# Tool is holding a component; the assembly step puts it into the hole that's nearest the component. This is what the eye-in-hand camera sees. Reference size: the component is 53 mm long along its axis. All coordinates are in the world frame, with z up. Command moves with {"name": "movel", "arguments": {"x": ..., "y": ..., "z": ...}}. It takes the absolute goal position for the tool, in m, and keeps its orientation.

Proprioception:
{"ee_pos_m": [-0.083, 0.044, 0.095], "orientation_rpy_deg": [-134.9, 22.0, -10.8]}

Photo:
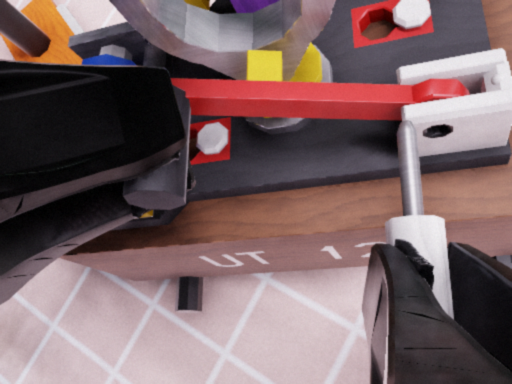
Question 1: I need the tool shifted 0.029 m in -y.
{"name": "movel", "arguments": {"x": -0.083, "y": 0.015, "z": 0.095}}
